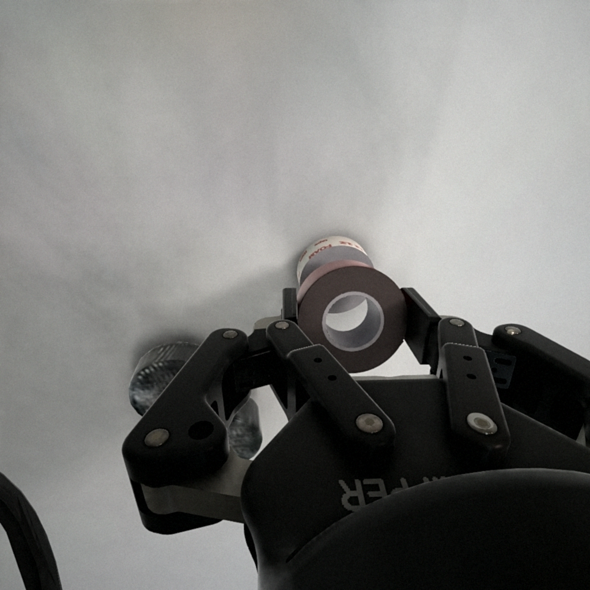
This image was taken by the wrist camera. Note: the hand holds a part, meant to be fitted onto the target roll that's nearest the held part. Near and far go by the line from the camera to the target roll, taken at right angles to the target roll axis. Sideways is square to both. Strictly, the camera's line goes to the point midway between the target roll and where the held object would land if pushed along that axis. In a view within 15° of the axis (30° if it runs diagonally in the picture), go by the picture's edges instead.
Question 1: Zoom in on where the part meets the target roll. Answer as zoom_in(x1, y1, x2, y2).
zoom_in(240, 220, 430, 410)
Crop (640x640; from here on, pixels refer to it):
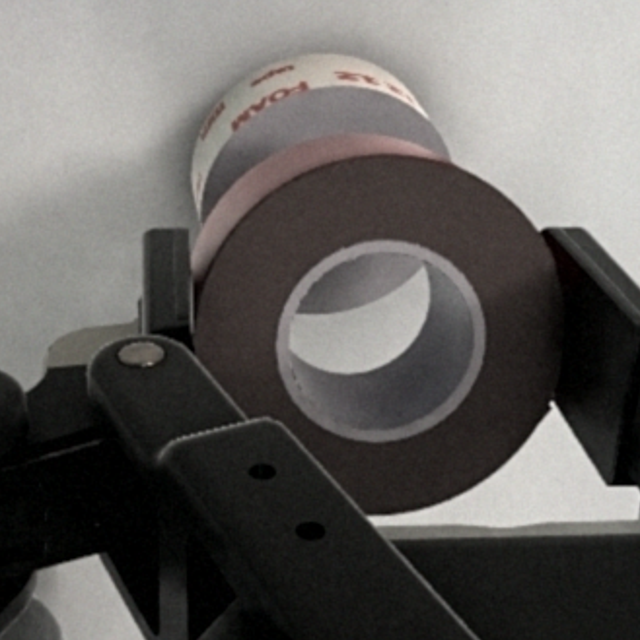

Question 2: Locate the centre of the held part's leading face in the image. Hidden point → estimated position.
(351,298)

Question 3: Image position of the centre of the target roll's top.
(328,206)

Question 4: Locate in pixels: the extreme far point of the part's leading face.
(415,438)

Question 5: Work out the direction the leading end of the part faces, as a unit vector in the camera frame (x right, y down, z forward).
[-0.03, -0.21, 0.98]

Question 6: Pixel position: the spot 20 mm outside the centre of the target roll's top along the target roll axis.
(353,262)

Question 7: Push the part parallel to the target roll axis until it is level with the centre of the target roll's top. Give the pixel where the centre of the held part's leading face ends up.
(320,223)

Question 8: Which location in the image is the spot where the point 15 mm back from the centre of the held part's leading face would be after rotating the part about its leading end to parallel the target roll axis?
(373,350)

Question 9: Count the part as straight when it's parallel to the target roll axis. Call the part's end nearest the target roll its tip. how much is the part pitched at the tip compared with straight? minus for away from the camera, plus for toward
-18°

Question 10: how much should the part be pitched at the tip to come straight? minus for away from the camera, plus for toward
+18°

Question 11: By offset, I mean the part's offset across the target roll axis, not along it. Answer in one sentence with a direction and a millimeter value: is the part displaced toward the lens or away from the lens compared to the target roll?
It is displaced 3 mm away from the lens.

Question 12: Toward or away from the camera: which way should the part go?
Toward the camera

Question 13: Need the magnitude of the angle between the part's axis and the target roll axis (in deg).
18
